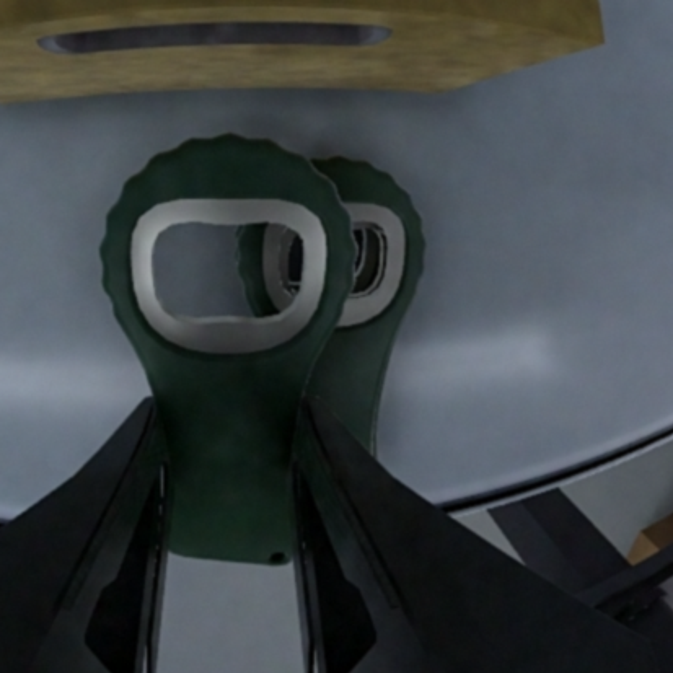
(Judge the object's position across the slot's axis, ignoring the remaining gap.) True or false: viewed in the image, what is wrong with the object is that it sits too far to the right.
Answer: True

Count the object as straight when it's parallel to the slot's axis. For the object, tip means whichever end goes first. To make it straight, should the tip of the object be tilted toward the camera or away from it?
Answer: The tip should be tilted 8° away from the camera.

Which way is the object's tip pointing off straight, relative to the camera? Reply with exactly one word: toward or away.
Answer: toward

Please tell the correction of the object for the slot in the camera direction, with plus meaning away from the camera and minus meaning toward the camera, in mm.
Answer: -3.4 mm
